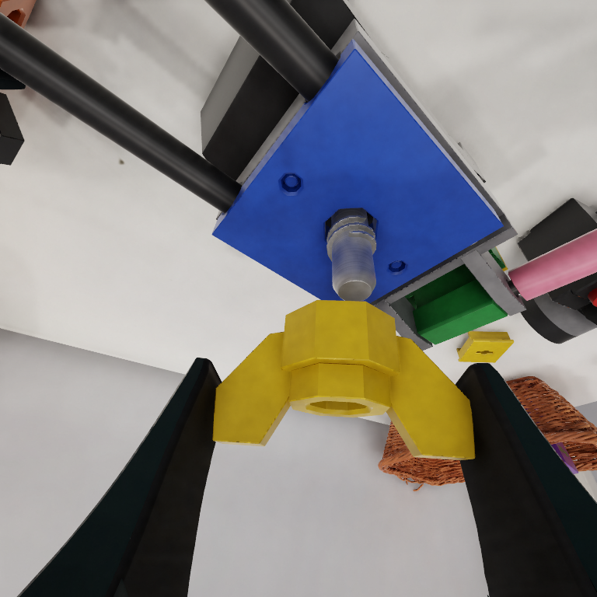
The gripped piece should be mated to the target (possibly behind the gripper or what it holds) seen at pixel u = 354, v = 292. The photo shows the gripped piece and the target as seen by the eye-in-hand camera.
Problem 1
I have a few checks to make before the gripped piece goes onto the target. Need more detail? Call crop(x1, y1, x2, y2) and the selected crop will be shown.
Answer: crop(230, 250, 480, 500)
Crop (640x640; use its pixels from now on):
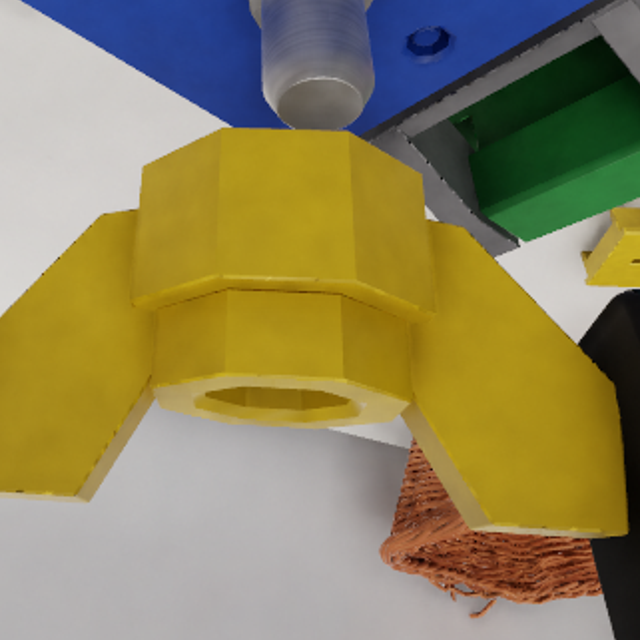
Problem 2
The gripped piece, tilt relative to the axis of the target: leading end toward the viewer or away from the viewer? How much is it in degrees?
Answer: toward, 9°
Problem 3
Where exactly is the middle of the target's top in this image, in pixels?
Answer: [320, 107]
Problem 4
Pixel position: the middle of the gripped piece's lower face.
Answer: [277, 190]
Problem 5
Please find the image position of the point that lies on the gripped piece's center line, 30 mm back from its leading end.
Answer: [277, 434]
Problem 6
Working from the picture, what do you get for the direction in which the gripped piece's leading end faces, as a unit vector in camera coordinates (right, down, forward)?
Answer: [0.07, -0.86, 0.50]
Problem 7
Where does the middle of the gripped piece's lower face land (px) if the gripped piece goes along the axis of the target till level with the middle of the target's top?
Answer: [274, 109]
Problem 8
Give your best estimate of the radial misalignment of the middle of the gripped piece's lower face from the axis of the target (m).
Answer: 0.006 m
